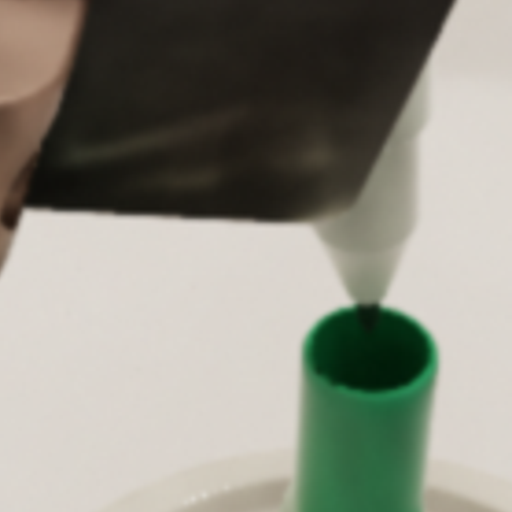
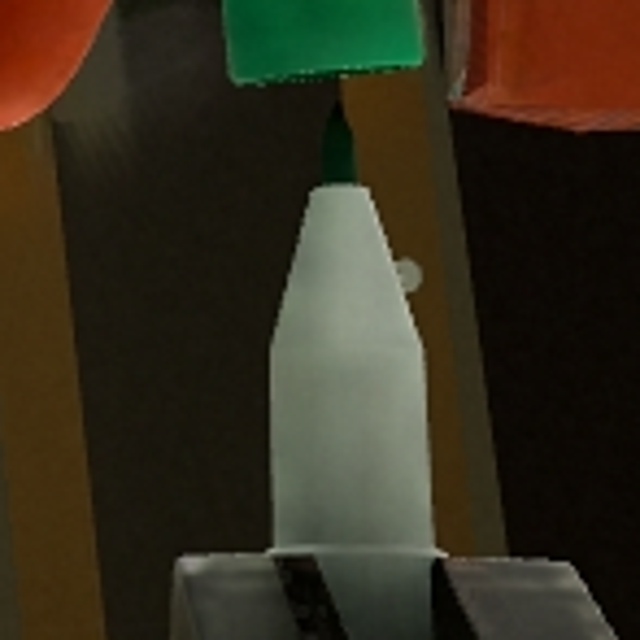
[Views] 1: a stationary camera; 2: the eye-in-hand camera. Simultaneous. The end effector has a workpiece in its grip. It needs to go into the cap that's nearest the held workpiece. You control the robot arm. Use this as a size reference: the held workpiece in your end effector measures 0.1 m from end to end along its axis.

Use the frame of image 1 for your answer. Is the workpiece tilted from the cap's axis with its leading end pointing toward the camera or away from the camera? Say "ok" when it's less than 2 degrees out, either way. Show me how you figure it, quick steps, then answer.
If it were straight, the workpiece would be seen about 47° from end-on
It's seen about 39° from end-on
Its tail end leans 47 - 39 = 8° toward the camera, so its leading end points away from the camera
Answer: away
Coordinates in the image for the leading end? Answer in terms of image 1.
(369, 333)
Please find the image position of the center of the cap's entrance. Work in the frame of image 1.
(370, 349)
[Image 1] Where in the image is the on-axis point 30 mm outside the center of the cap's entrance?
(397, 33)
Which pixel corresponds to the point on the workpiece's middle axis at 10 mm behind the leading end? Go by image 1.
(365, 247)
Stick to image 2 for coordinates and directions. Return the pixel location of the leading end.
(336, 99)
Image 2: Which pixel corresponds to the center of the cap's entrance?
(327, 74)
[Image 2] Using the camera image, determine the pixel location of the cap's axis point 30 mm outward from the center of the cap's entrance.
(387, 620)
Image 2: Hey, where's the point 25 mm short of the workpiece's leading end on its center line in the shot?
(353, 557)
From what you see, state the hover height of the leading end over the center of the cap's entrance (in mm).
1.4 mm
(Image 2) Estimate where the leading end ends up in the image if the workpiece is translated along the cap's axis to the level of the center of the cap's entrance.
(333, 73)
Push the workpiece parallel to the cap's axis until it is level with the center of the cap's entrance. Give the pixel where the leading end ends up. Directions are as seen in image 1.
(367, 347)
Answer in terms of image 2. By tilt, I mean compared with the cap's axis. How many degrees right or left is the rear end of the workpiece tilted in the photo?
4° left.
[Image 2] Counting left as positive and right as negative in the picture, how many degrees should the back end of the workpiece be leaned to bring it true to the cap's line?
-4°
